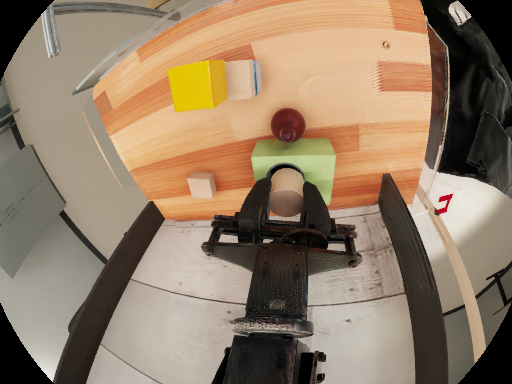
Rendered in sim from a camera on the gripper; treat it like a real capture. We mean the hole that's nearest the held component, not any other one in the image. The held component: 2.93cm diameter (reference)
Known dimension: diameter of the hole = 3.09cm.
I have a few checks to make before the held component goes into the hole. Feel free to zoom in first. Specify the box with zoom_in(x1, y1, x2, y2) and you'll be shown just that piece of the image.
zoom_in(240, 140, 340, 240)
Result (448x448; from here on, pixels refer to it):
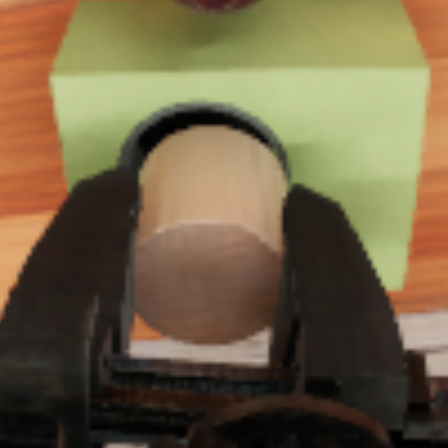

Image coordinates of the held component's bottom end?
(212,187)

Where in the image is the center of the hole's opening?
(203,176)

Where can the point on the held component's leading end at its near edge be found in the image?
(216,124)

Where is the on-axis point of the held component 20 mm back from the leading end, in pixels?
(208,251)

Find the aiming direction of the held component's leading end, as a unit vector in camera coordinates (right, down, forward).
[0.16, -0.62, 0.77]

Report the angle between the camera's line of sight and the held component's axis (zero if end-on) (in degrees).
35

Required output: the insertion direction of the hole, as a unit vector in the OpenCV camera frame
[0.16, -0.62, 0.77]

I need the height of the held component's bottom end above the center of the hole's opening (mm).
1

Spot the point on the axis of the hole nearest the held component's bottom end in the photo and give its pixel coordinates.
(202,178)

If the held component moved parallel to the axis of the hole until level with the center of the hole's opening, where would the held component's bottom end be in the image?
(212,184)

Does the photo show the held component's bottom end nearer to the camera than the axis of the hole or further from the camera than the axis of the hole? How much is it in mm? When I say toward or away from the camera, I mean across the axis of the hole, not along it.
2 mm further

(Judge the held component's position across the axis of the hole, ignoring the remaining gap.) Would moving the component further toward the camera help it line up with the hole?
Yes

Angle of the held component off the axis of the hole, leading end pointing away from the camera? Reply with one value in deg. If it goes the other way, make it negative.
0

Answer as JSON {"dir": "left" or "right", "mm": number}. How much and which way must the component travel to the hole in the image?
{"dir": "left", "mm": 2}

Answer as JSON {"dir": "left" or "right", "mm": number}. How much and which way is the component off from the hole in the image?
{"dir": "right", "mm": 2}
